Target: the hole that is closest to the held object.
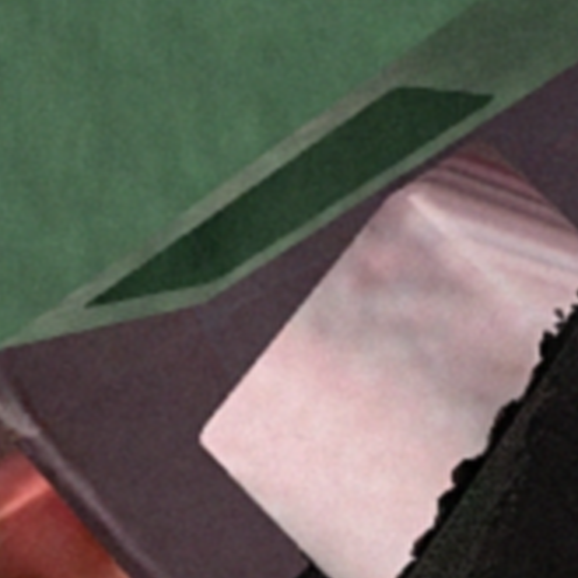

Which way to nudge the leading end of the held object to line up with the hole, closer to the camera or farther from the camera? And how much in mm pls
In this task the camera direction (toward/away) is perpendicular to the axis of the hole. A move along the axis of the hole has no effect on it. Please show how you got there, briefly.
Leading end at (329, 293), hole at (287, 203)
Gap along the axis ≈ 13.6 mm
Pushed straight in, it lands at (286, 202)
Its miss has a component of 1.3 px closer to the camera
Scale that way ≈ 1.8 px/mm
Offset = 1.3 / 1.8 = 0.7 mm
Answer: 0.7 mm farther
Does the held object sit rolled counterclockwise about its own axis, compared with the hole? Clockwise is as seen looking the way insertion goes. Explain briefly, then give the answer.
Across its leading end, its midline runs from (244, 397) to (439, 158)
Matched to the hole, that would run from (224, 413) to (456, 149)
So it's rolled about 11° counterclockwise
Answer: Yes
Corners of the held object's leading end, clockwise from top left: (388, 192), (482, 130), (291, 359), (190, 440)
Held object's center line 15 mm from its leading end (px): (409, 374)
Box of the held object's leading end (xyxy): [190, 130, 482, 440]
